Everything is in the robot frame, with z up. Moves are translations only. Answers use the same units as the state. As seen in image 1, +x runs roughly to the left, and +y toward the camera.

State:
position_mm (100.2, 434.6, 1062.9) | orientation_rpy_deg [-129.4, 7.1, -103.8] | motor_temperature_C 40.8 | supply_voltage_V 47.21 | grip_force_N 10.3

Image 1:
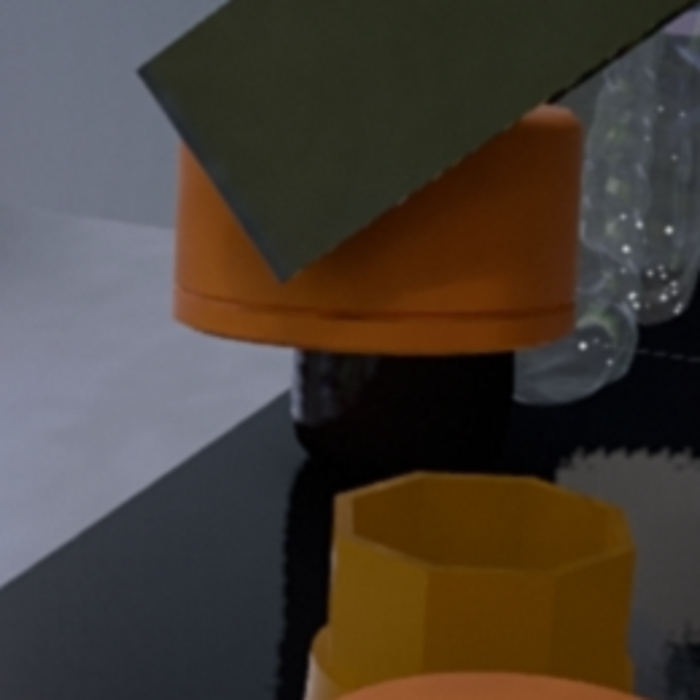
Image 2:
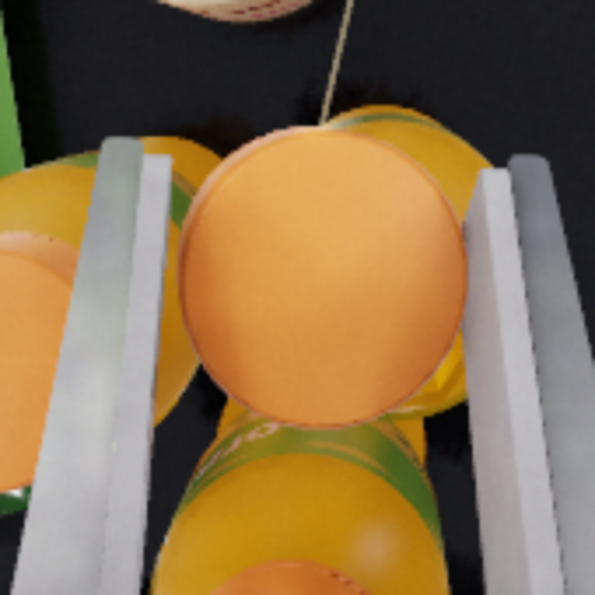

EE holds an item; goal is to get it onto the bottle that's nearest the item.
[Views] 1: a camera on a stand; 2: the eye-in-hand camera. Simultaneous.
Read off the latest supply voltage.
47.21 V

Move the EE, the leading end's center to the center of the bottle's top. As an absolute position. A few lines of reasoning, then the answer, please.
Now at (100.2, 434.6, 1062.9)
Move by (-11.1, -8.1, -19.3)
x: 100.2 - 11.1 = 89.1
y: 434.6 - 8.1 = 426.5
z: 1062.9 - 19.3 = 1043.6
Answer: (89.1, 426.5, 1043.6)
